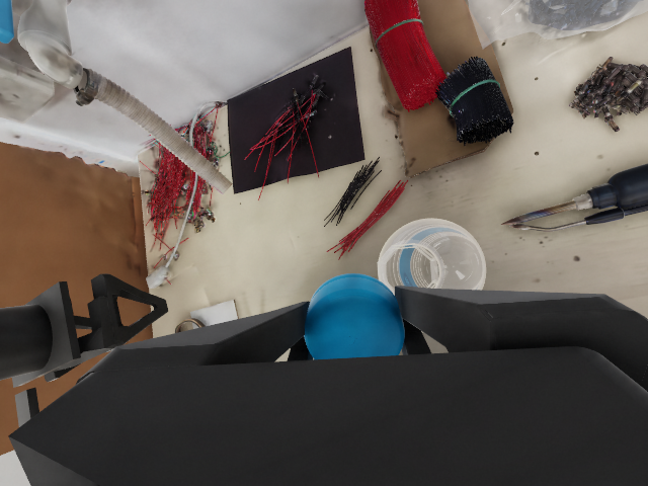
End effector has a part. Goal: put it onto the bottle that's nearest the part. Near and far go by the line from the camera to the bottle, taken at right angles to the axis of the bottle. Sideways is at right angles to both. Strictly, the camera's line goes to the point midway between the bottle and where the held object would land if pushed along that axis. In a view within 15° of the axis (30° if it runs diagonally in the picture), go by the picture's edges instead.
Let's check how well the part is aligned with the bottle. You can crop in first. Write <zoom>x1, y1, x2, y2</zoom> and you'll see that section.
<zoom>260, 170, 490, 400</zoom>
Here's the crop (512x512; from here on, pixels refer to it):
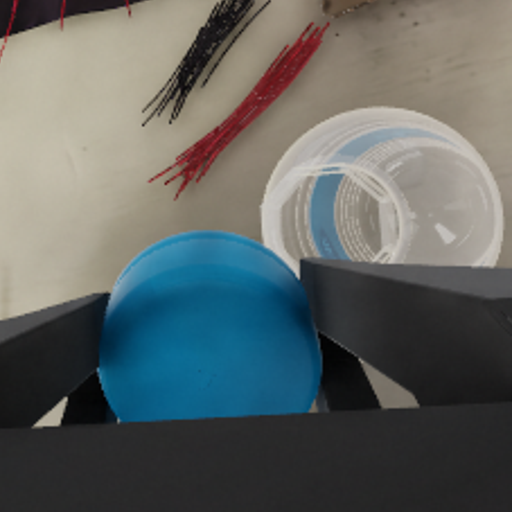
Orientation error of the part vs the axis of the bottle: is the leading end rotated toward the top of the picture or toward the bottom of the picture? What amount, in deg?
25° up
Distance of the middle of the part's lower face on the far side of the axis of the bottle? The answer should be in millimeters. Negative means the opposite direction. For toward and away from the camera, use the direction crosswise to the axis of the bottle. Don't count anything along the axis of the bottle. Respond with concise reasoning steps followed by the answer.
Leading end at (208, 324), bottle at (322, 227)
Gap along the axis ≈ 37.5 mm
Pushed straight on, it lands at (274, 296)
Its miss has a component of 67.5 px further from the camera
Scale that way ≈ 4.78 px/mm
Offset = 67.5 / 4.78 = 14.1 mm
Answer: +14.1
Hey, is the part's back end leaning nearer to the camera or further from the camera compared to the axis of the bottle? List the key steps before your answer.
Leading end at (208, 324)
10 mm back along its center line: (208, 357)
If it were straight, that would be at (183, 334)
The difference has a component of 13.9 px nearer to the camera
At about 6.15 px/mm, that's 13.9 / 6.15 = 2.3 mm
Its back end leans asin(2.3 / 10) = 13° that way, so its leading end points further from the camera
Answer: Nearer
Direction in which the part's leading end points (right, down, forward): [0.08, -0.27, 0.96]
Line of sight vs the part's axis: 28°
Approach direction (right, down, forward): [0.45, 0.04, 0.89]
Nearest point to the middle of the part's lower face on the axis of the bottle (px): (267, 235)
